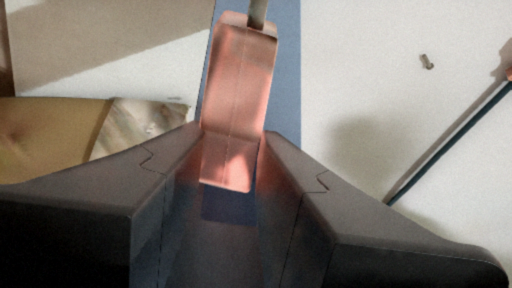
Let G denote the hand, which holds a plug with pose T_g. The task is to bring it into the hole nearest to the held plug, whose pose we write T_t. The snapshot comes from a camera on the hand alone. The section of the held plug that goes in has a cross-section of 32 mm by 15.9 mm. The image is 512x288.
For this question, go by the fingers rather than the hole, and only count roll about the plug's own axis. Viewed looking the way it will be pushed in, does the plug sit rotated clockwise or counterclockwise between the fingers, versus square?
clockwise
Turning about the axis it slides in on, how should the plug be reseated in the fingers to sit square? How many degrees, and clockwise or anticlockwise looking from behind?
2 degrees anticlockwise
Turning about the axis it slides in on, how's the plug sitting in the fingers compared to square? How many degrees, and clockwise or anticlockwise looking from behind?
2 degrees clockwise
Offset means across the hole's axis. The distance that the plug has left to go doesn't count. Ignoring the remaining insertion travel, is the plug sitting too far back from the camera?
No.
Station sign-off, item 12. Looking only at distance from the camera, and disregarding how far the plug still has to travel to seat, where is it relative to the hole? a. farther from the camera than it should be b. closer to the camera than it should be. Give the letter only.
b
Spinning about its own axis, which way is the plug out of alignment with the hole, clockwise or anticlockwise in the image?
It's out clockwise.
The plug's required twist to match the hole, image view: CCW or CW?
CCW
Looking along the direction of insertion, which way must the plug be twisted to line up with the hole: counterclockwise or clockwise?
counterclockwise
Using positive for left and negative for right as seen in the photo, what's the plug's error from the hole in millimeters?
+4.1 mm
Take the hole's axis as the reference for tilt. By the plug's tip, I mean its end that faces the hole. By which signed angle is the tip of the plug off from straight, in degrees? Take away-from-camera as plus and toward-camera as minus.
-28°
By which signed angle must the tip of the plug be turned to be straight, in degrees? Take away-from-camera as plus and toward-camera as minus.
+28°
